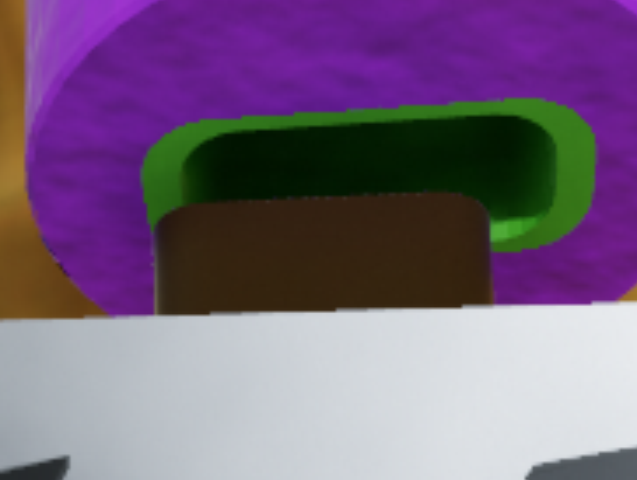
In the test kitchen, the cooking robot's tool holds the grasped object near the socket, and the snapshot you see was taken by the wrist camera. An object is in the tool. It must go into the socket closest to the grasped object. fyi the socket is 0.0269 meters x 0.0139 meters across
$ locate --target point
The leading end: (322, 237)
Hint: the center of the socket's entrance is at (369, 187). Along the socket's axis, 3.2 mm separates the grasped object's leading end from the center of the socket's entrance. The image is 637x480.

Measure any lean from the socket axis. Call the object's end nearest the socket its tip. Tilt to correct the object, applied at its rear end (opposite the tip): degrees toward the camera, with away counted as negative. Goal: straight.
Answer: 8°

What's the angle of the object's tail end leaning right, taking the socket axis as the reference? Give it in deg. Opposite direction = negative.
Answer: -1

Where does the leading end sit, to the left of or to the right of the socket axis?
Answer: left

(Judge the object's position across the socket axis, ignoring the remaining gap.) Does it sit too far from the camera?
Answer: Yes.

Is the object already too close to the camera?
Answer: No

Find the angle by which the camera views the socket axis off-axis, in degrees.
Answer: 51 deg

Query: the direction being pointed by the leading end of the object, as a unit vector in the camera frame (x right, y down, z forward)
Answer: [-0.02, -0.95, 0.30]

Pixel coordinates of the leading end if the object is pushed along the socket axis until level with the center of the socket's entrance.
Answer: (320, 201)
